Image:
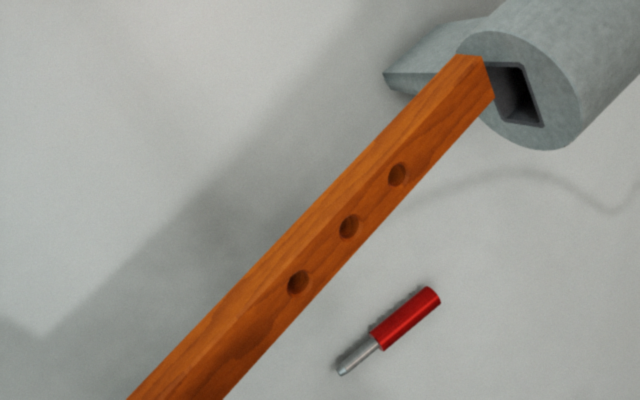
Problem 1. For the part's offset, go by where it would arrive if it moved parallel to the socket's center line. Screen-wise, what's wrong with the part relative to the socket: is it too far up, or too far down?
It's too far up on the screen.
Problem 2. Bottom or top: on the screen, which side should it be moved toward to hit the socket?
bottom
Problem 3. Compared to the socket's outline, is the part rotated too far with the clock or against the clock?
with
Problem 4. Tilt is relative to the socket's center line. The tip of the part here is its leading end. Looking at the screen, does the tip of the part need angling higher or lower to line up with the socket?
Lower
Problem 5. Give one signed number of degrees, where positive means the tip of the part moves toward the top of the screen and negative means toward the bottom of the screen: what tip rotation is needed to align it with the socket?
-4
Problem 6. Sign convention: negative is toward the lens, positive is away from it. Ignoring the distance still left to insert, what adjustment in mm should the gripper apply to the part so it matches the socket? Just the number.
6.8
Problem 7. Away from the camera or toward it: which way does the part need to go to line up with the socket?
away
